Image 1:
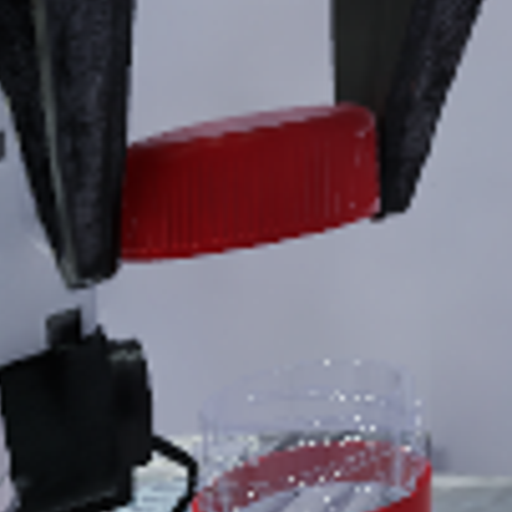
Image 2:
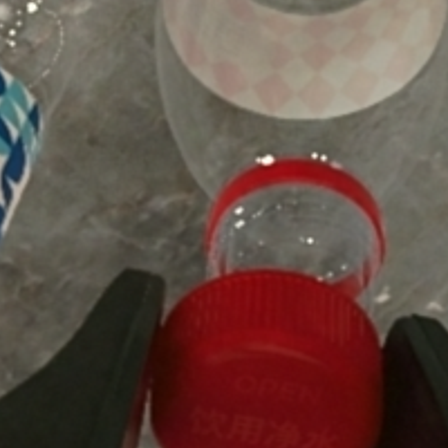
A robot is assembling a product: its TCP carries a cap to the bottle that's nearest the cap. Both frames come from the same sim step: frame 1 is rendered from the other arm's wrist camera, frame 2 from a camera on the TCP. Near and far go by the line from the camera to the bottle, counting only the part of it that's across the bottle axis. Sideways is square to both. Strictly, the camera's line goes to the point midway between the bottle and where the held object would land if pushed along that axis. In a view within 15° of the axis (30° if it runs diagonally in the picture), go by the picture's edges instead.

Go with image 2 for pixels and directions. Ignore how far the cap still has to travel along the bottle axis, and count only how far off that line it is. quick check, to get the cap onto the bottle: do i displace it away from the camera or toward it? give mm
away from the camera, 7.6 mm

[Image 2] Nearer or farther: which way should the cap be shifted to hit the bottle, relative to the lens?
Farther

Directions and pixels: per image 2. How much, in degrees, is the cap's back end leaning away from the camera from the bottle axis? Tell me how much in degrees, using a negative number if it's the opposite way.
-4

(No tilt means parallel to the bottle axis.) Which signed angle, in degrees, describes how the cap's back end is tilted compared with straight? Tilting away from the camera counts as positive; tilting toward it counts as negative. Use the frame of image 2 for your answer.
-4°
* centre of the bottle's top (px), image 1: (306, 390)
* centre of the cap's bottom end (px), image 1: (247, 229)
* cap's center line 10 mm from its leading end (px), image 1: (244, 145)
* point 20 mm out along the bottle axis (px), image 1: (302, 224)
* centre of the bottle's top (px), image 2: (293, 301)
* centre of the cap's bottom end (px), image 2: (269, 358)
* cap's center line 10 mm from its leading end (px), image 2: (265, 414)
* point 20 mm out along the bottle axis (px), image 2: (288, 404)
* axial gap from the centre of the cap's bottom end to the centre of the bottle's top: 19.2 mm
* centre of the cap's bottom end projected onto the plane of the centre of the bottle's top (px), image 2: (275, 261)
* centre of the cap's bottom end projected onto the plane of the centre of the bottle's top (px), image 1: (254, 385)
